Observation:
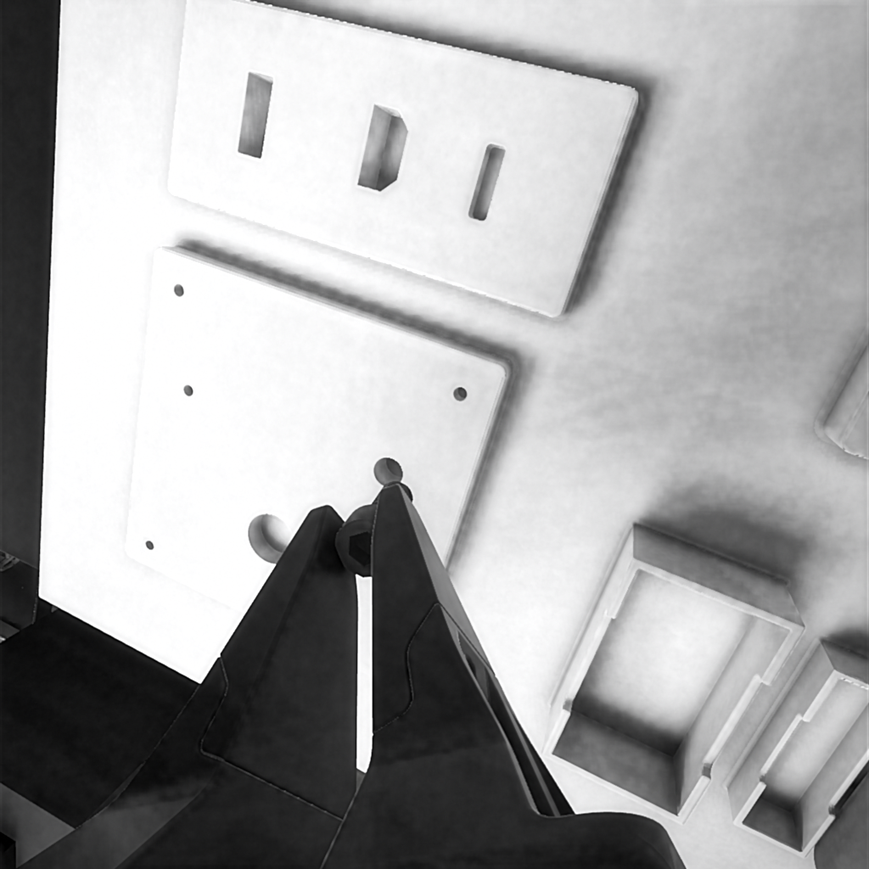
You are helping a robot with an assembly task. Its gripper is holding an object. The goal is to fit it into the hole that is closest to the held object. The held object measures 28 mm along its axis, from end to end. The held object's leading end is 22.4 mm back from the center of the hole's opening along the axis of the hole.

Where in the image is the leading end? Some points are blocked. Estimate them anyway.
(396, 496)
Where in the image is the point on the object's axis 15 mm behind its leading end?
(381, 521)
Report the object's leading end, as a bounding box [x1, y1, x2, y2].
[380, 480, 413, 512]
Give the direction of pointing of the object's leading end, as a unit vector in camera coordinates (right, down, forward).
[0.15, -0.26, 0.95]
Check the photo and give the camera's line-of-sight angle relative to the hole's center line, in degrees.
30
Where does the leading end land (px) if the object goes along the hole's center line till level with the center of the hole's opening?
(427, 467)
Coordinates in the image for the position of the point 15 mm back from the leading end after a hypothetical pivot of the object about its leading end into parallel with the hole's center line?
(370, 520)
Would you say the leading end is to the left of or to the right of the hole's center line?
right
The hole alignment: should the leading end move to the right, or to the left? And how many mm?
12 mm left
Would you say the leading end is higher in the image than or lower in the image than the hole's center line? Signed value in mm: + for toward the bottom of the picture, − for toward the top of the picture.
-3
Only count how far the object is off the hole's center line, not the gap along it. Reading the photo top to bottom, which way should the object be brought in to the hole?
Toward the bottom
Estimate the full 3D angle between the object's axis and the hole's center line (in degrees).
10
